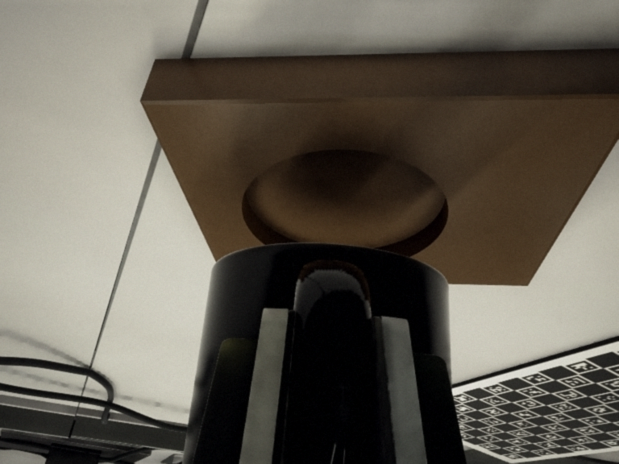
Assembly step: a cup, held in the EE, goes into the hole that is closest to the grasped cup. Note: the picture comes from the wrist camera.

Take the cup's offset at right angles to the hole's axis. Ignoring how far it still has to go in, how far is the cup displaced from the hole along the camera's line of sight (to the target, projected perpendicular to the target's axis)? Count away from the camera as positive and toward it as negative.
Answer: -11.4 mm
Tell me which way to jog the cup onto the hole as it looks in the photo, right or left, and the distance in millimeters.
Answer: Right, 4.5 millimeters
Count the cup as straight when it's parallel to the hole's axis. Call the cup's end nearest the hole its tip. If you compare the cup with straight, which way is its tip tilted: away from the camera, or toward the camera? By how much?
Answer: Toward the camera, 12 degrees
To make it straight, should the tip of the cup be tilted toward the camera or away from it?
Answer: The tip should be tilted 12° away from the camera.
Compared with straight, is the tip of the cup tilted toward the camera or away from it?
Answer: The tip is tilted 12° toward the camera.
